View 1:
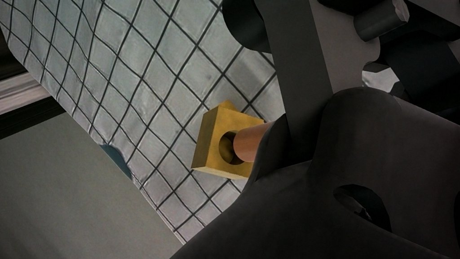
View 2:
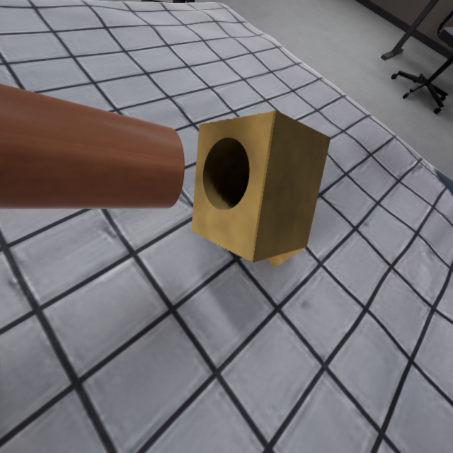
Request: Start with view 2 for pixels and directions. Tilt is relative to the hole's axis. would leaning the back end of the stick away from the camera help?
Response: no
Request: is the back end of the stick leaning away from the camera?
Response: yes
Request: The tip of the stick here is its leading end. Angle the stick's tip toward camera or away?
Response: away
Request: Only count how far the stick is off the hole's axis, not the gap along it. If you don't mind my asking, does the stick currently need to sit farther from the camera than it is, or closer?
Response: closer
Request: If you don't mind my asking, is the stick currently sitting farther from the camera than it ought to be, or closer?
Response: farther
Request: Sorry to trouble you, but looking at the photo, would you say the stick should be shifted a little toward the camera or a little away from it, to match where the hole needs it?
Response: toward
